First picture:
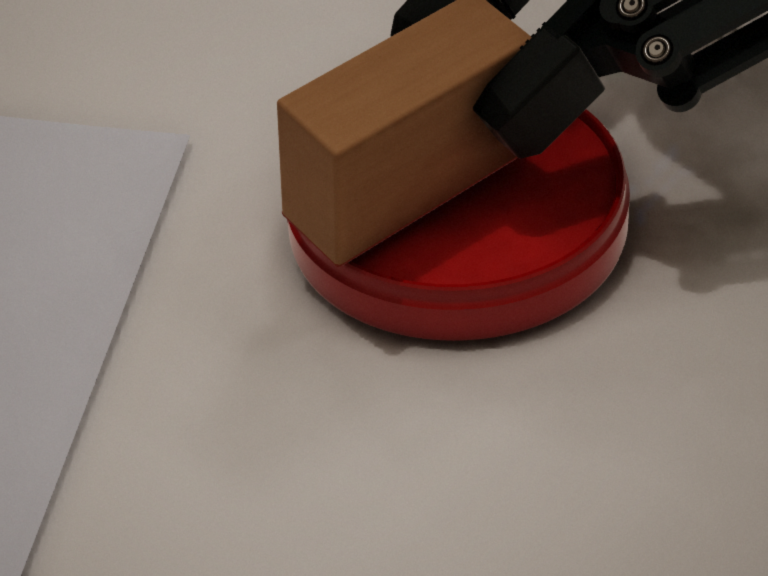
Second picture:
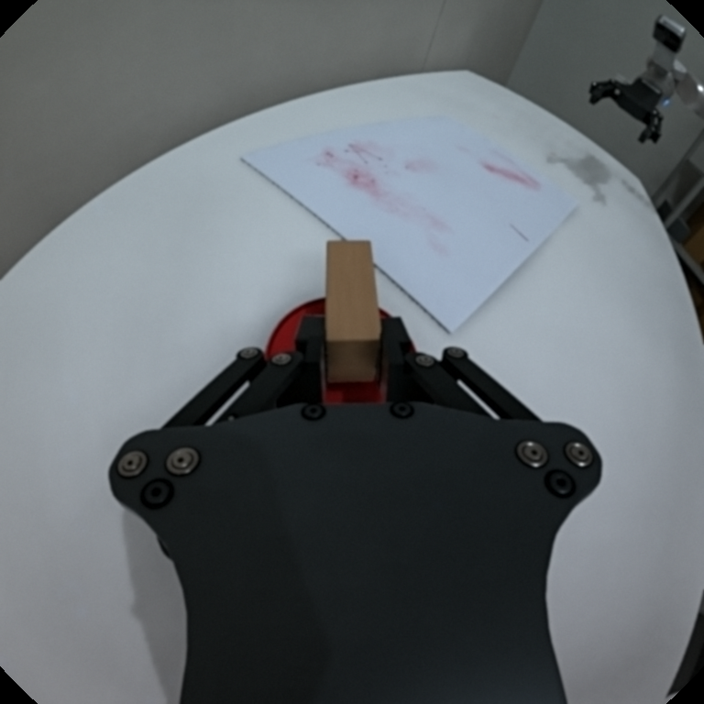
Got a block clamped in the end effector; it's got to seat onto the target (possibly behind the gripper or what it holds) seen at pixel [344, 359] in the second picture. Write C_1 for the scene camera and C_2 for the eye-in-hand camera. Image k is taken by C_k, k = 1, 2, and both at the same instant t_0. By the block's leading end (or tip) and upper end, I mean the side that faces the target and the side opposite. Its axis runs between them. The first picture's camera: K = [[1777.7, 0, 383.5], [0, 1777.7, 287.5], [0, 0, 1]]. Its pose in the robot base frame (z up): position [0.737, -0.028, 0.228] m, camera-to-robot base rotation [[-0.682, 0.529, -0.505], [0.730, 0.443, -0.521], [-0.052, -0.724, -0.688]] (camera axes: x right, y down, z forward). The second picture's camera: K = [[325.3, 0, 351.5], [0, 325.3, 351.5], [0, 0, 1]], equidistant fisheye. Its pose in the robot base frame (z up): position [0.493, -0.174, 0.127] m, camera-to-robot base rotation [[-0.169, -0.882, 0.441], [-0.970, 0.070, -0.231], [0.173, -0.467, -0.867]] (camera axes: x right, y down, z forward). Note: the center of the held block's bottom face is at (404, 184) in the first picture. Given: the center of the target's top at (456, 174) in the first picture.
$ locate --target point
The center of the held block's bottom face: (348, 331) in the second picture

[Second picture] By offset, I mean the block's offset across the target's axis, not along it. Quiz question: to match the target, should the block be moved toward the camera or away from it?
Toward it

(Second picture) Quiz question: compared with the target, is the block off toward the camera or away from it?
Away from it

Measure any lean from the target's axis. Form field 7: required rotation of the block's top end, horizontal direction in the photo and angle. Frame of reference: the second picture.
Right, 8°

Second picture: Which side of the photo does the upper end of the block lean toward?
The left.

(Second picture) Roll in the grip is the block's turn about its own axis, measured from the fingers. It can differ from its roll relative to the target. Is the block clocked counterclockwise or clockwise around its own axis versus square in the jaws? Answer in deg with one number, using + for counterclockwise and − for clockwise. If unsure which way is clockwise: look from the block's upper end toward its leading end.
1

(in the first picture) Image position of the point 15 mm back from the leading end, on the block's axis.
(406, 127)

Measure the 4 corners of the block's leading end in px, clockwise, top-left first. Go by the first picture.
(280, 214), (466, 104), (525, 155), (337, 270)

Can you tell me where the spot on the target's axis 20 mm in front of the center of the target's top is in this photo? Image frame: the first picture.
(453, 89)

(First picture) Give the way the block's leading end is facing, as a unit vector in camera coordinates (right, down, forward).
[-0.01, 0.63, 0.78]

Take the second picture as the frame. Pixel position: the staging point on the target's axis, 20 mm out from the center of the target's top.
(353, 333)

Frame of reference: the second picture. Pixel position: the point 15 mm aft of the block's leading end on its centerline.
(349, 309)

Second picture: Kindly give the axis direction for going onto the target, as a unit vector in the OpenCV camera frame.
[-0.17, 0.47, 0.87]

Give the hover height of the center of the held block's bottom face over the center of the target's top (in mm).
3.1

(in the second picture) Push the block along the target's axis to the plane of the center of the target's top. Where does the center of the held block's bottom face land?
(347, 335)

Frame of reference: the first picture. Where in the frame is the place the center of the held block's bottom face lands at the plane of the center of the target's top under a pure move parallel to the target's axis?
(405, 197)
